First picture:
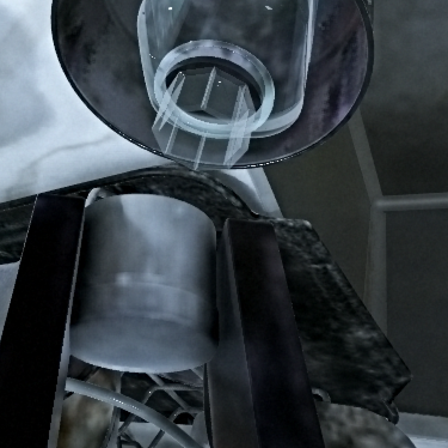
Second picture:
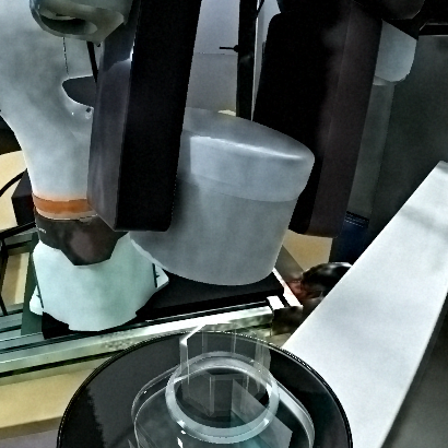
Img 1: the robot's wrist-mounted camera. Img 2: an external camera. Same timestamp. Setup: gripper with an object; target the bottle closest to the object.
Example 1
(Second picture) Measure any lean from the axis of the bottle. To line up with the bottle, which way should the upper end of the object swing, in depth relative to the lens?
Toward the lens
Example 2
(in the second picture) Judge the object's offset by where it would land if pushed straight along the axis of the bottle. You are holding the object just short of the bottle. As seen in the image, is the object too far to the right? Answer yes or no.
No
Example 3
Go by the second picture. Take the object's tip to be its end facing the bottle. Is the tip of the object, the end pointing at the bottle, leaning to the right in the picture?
No
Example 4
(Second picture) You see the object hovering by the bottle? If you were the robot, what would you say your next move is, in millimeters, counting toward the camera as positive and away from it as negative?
-1.6 mm
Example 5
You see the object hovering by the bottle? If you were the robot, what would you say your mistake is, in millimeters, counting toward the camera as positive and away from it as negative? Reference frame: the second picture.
+1.6 mm
